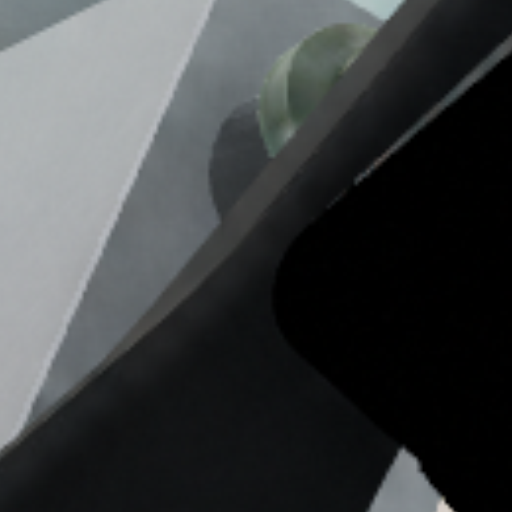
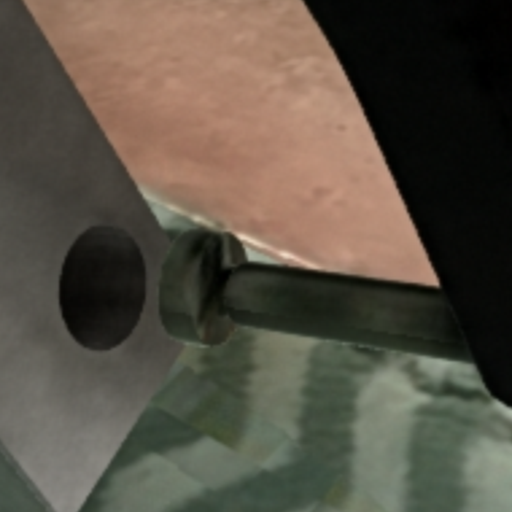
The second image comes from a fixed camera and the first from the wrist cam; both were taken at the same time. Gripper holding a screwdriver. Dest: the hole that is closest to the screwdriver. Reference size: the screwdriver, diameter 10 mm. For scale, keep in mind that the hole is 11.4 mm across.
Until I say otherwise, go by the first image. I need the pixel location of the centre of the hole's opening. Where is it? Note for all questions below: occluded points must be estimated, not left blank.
[295, 176]
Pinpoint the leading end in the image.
[329, 126]
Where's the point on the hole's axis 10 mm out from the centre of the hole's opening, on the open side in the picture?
[380, 153]
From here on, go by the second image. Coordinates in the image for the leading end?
[181, 284]
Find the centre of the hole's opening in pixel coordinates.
[104, 287]
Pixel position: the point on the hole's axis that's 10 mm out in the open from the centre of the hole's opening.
[190, 295]
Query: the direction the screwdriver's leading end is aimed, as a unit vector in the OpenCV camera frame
[-0.83, -0.12, 0.55]
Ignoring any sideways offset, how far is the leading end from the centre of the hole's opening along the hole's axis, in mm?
6.9 mm
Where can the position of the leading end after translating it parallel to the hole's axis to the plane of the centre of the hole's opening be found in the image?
[122, 279]
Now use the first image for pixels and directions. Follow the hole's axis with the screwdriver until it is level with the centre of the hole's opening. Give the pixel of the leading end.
[272, 143]
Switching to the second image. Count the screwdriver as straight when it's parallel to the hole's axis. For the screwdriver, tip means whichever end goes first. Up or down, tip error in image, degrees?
Up 3.1°
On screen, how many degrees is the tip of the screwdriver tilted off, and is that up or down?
3.1°, up
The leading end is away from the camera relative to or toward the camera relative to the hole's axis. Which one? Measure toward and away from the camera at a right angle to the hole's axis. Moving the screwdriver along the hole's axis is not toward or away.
Away
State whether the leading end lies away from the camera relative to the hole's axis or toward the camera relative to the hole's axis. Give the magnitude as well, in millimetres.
2.4 mm away
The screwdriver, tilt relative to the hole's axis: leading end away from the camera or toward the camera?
Toward
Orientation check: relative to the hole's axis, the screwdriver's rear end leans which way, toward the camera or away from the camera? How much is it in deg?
9.3 degrees away
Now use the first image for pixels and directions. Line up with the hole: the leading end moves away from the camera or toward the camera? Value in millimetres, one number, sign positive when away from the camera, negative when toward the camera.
+0.9
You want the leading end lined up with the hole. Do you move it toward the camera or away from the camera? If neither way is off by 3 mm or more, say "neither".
neither
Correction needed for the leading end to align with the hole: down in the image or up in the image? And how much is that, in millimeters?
2.4 mm down
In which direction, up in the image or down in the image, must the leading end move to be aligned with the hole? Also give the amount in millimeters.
2.4 mm down
